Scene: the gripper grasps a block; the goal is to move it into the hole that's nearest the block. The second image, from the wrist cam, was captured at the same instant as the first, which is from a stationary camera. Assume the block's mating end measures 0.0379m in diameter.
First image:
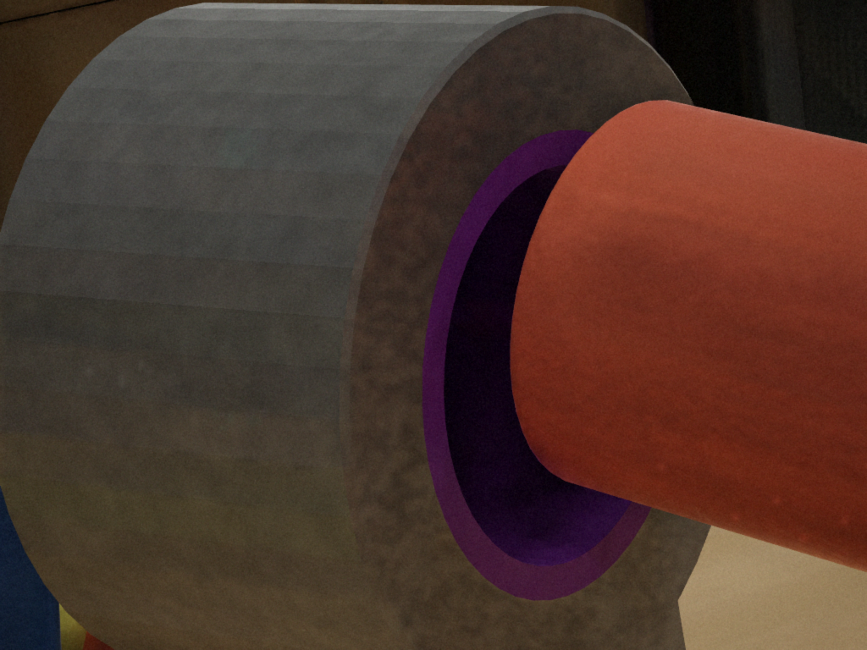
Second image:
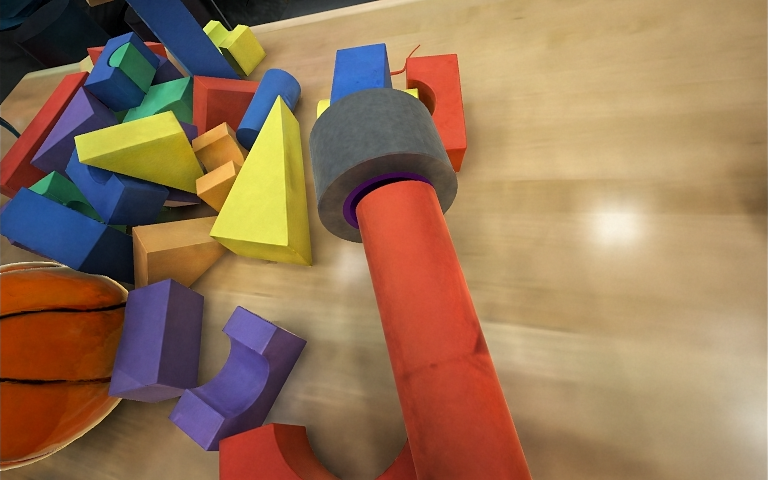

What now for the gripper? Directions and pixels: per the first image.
Tilt the block's rear end 9.2° up in the image, pivoting on its leading end. Shift the block 7.3 mm down in the image and 1.5 mm closer to the camera. Then push it straight in.
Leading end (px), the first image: [621, 292]
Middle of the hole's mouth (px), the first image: [563, 365]
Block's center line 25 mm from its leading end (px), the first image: [851, 352]
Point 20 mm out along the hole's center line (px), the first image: [744, 381]
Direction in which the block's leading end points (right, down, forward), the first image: [-0.80, -0.22, 0.55]
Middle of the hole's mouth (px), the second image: [389, 205]
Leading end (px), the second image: [395, 203]
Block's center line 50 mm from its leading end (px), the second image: [424, 307]
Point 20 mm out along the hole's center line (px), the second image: [398, 239]
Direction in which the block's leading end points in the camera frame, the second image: [-0.23, -0.90, 0.38]
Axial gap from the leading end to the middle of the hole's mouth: 5.0 mm
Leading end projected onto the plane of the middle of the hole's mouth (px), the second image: [393, 194]
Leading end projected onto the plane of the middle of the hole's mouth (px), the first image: [578, 289]
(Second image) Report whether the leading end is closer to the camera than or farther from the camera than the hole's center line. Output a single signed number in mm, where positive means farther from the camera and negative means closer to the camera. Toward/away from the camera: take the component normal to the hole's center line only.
-6.9
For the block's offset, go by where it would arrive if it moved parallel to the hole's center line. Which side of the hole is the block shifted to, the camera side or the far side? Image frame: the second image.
The camera side, 6.9 mm.
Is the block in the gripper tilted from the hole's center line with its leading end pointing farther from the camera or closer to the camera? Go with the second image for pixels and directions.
Closer
